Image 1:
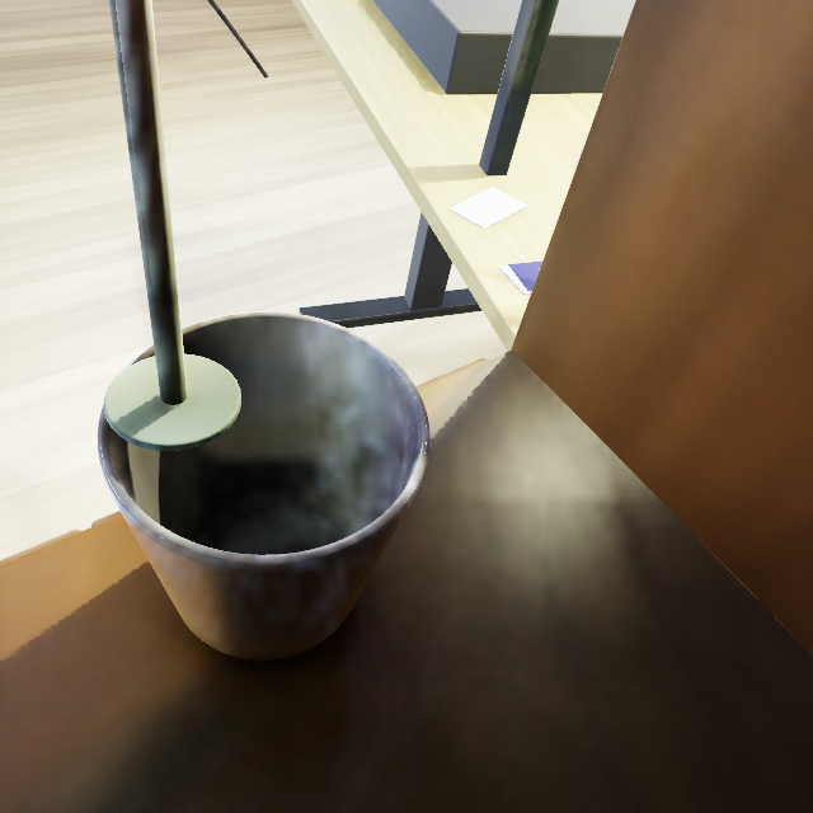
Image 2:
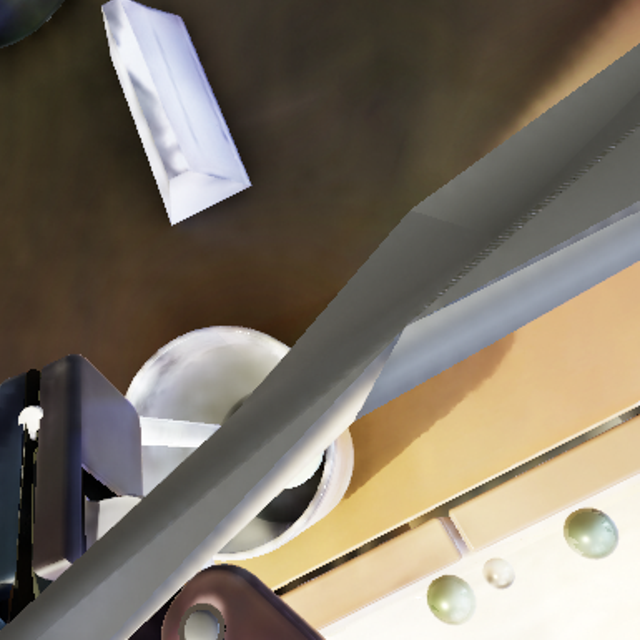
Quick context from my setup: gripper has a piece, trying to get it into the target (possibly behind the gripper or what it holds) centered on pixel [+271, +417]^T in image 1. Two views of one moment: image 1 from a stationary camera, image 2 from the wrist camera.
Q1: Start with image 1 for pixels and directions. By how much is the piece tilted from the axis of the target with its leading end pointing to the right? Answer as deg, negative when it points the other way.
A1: 0

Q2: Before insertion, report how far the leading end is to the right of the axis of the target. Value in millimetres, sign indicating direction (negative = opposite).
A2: -19

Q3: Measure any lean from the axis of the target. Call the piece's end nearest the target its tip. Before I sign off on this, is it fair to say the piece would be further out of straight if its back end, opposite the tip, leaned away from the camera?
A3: Yes
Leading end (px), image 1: (174, 403)
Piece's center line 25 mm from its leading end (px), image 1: (163, 303)
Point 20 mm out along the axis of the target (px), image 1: (272, 348)
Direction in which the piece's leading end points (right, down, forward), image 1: [-0.15, 0.70, 0.70]
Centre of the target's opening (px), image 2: (218, 438)
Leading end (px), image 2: (278, 441)
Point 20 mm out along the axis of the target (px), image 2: (194, 432)
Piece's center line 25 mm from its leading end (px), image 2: (251, 438)
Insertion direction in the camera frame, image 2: [0.45, 0.27, 0.85]
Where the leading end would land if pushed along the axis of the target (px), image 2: (282, 442)
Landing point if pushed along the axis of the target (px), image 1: (176, 414)
